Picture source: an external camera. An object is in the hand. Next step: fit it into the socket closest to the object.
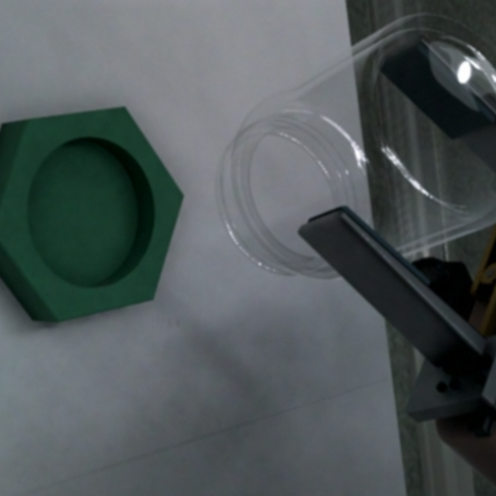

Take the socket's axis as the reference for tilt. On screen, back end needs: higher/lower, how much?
Lower, 14°
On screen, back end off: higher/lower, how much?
Higher, 14°
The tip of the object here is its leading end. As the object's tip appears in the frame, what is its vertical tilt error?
Tip tilted down
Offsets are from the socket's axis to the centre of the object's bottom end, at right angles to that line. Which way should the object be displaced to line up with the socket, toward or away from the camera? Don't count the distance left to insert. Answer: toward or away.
toward
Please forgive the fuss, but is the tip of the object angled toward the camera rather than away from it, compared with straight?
No
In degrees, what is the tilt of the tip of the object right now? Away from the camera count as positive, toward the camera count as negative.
+3°
